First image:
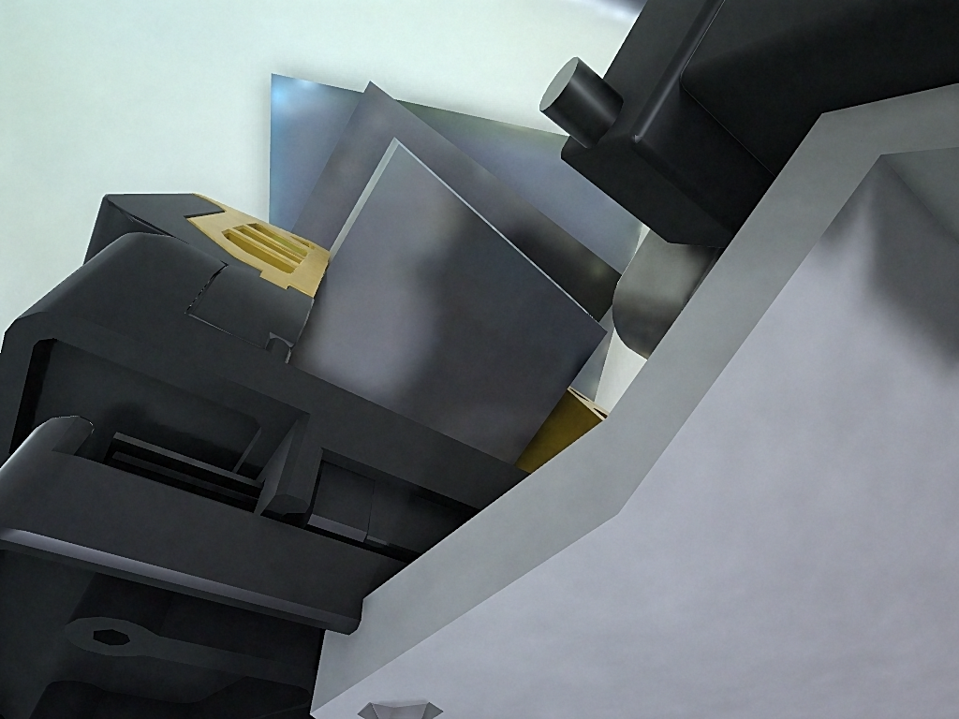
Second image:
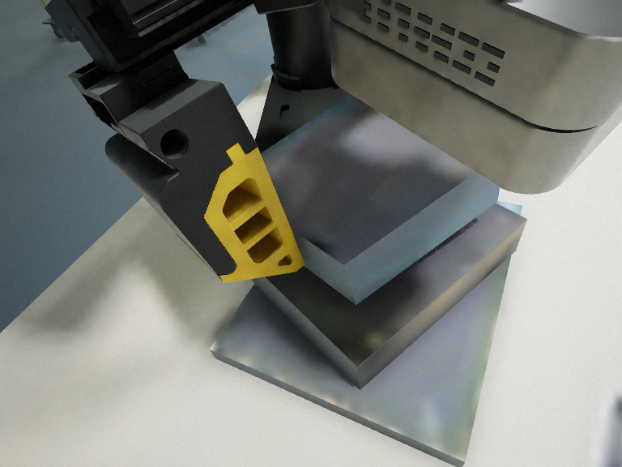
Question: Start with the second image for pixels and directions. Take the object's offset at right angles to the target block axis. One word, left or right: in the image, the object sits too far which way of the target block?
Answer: left
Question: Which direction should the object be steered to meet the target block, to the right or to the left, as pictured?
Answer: It should be steered to the right.
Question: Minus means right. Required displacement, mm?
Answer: -8.2 mm
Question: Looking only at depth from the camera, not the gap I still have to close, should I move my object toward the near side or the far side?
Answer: Toward the near side.
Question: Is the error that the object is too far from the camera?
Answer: Yes
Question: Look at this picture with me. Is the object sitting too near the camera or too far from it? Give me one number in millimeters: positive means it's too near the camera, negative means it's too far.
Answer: -7.0 mm
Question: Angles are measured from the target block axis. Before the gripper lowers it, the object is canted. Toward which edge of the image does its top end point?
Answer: Left
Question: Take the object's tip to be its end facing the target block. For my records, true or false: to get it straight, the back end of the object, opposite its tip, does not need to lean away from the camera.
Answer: False
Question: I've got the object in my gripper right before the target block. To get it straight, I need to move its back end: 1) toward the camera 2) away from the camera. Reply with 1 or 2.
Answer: 2
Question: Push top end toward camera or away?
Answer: away
